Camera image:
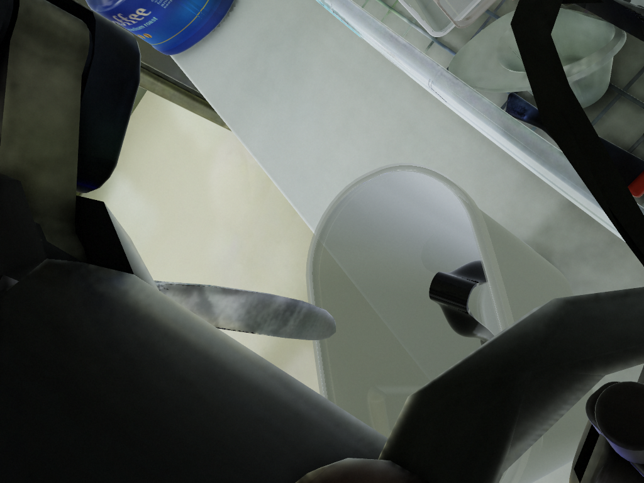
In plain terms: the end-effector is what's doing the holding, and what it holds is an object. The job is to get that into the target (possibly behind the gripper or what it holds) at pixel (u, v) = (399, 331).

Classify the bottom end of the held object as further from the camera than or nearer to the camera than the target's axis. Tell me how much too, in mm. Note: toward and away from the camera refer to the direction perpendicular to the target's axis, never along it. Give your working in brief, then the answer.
Leading end at [335, 331], target at [399, 331]
Gap along the axis ≈ 12.3 mm
Pushed straight in, it lands at [349, 333]
Its miss has a component of 49.0 px further from the camera
Scale that way ≈ 1.77 px/mm
Offset = 49.0 / 1.77 = 27.7 mm
Answer: further, 27.7 mm
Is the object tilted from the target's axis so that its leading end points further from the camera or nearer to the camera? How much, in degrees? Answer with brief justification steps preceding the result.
If it were straight, the object would be seen about 36° from end-on
It's seen about 41° from end-on
Its rear end leans 41 - 36 = 5° further from the camera, so its leading end points nearer to the camera
Answer: nearer, 5°
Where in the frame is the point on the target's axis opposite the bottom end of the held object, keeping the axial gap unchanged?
[385, 328]
